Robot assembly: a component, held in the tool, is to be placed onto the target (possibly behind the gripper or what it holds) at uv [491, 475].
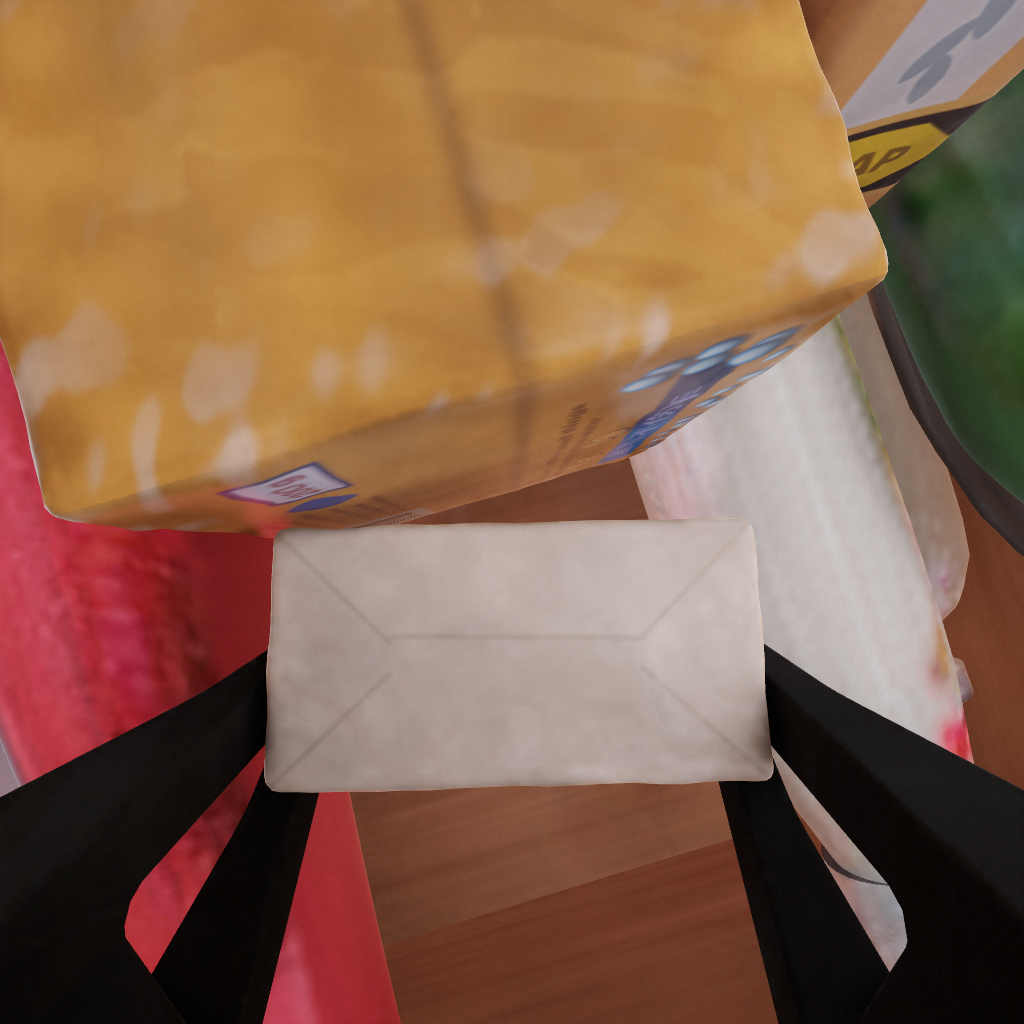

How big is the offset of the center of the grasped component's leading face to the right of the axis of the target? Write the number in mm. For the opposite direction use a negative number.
1

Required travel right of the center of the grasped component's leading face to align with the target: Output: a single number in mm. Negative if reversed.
-1

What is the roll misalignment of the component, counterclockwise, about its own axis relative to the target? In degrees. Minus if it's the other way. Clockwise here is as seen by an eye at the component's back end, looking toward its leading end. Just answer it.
1

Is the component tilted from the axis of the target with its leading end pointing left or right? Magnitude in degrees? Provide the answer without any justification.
right, 15°

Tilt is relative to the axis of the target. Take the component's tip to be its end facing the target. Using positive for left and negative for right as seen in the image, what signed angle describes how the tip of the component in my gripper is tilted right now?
-15°

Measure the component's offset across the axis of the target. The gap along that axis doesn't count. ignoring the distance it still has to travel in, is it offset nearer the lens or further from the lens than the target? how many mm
further from the lens, 15 mm

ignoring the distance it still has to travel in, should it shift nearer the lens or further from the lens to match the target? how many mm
nearer the lens, 15 mm

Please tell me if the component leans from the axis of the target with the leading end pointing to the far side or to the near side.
far side

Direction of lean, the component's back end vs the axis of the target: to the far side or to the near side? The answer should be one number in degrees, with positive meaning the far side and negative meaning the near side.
-5

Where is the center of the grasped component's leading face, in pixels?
(513,540)

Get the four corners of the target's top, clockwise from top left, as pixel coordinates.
(66,534), (881,299), (652,453), (332,547)

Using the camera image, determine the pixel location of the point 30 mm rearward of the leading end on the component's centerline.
(517,692)

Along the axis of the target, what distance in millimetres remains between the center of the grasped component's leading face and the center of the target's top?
12 mm

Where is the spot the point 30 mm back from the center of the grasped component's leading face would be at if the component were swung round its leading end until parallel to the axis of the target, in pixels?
(556,683)

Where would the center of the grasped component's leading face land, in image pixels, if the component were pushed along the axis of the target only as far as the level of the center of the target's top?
(496,484)
